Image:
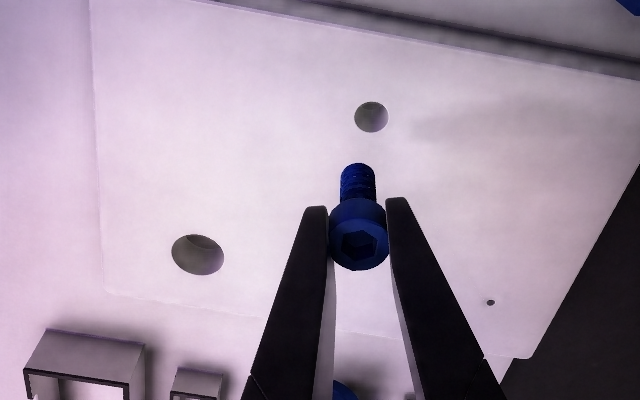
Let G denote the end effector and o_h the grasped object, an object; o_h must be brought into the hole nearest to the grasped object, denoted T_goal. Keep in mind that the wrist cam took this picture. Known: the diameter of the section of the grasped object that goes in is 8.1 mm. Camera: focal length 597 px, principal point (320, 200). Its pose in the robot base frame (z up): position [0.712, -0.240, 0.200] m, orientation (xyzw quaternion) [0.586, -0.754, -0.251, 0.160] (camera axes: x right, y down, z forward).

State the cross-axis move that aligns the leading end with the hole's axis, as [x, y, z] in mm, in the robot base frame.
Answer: [1.6, -4.1, 0.0]

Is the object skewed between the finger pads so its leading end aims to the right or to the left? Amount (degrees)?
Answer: 0.4 degrees right

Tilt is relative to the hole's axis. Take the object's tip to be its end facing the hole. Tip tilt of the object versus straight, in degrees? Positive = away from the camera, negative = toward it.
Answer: +4.1°

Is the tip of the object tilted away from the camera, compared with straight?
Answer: Yes

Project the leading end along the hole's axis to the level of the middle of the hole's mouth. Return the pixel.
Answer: (357, 126)

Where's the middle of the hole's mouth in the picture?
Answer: (371, 117)

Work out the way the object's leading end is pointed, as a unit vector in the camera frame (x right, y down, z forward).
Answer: [0.05, -0.51, 0.86]

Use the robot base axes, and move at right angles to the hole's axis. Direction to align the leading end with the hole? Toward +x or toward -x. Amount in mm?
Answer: 1.6 mm +x

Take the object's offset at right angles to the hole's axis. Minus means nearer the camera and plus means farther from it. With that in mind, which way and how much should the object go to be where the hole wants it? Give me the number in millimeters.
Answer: -2.5 mm

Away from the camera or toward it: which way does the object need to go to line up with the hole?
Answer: toward

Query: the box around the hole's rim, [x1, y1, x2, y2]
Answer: [354, 102, 388, 132]

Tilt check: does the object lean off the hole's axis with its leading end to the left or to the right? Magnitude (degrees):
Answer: 0.6 degrees left

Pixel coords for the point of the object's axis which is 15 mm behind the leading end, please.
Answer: (358, 210)

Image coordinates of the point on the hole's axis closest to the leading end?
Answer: (373, 167)

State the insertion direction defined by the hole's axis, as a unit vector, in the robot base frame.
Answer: [0.00, 0.00, -1.00]

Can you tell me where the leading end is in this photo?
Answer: (357, 176)

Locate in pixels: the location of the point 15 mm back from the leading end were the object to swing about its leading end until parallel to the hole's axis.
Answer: (357, 214)

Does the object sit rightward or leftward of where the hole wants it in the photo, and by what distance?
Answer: Leftward, 3.7 mm

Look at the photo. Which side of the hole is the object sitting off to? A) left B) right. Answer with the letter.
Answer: A

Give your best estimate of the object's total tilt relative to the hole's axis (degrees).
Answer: 4.1
